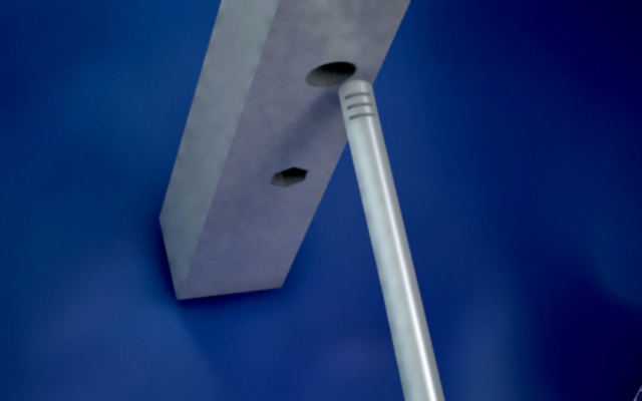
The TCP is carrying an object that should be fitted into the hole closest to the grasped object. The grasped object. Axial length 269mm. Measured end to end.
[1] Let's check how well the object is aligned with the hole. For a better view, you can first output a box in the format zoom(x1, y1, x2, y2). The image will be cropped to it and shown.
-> zoom(240, 50, 440, 250)
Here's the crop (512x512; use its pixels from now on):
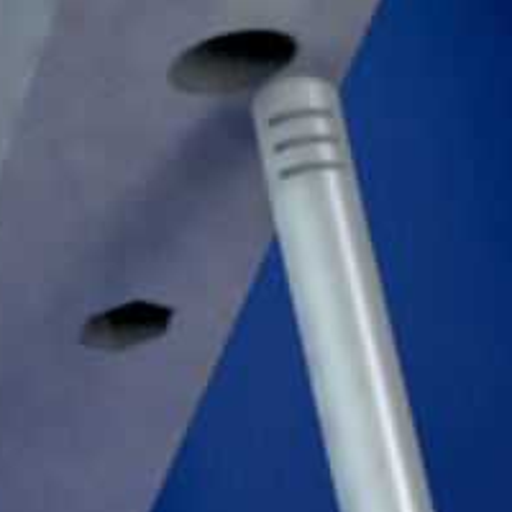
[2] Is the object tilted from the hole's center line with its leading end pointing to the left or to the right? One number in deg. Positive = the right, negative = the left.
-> 1
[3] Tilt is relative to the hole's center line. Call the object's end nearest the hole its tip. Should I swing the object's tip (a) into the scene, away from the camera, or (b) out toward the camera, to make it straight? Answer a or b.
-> a
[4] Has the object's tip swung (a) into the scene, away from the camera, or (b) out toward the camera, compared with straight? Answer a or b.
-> b
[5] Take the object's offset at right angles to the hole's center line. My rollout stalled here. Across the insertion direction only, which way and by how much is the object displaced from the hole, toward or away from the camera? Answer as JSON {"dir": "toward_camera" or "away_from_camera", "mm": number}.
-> {"dir": "away_from_camera", "mm": 2.5}
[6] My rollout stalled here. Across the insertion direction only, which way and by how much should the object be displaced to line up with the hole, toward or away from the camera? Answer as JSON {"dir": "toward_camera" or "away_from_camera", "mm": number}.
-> {"dir": "toward_camera", "mm": 2.5}
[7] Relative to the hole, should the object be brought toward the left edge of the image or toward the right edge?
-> It should be brought toward the left edge.
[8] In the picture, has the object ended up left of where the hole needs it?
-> No
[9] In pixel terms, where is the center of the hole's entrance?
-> (234, 60)
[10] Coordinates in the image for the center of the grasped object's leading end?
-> (291, 88)
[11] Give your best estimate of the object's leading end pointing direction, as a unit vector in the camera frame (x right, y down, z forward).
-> [-0.22, -0.91, 0.36]
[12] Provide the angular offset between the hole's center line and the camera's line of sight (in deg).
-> 60 deg
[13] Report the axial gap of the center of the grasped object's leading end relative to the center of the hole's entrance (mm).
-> 3.0 mm
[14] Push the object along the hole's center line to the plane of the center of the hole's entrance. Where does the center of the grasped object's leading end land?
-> (283, 61)
